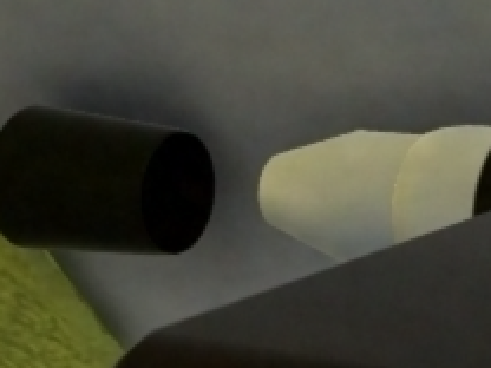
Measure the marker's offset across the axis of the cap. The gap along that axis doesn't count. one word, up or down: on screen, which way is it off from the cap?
up
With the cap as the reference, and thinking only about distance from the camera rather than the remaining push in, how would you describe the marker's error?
Closer to the camera than the target
